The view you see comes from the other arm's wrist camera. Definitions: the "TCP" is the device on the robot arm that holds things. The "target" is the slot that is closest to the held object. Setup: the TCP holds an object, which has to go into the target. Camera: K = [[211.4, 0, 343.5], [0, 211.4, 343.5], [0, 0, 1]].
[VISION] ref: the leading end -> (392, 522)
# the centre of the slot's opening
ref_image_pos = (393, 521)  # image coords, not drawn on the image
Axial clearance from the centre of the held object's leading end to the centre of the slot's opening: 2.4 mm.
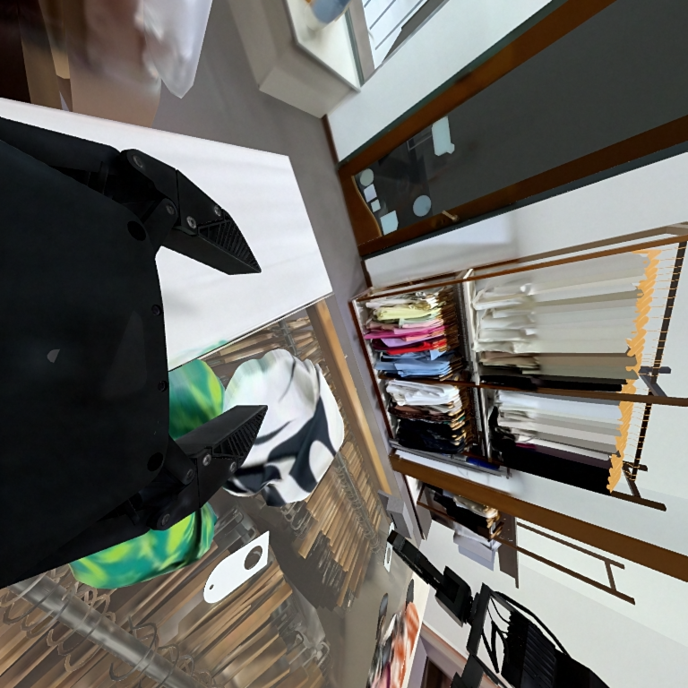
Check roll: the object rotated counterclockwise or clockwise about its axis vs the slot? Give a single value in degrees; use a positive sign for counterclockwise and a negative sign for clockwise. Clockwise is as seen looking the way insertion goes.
-2
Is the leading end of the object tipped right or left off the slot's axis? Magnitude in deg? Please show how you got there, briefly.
Leading end at (392, 522)
50 mm back along its center line: (389, 547)
If it were straight, that would be at (388, 546)
The difference has a component of 0.8 px right
At about 0.46 px/mm, that's 0.8 / 0.46 = 1.7 mm
Its back end leans asin(1.7 / 50) = 2° that way, so its leading end points left
So: Left, 2°
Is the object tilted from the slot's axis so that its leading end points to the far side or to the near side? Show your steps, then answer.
If it were straight, the object would be seen about 67° from end-on
It's seen about 74° from end-on
Its back end leans 74 - 67 = 7° to the far side, so its leading end points to the near side
So: Near side
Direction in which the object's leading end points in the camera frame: [0.35, -0.56, 0.75]
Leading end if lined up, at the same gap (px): (393, 522)
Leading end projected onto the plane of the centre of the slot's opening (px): (393, 521)
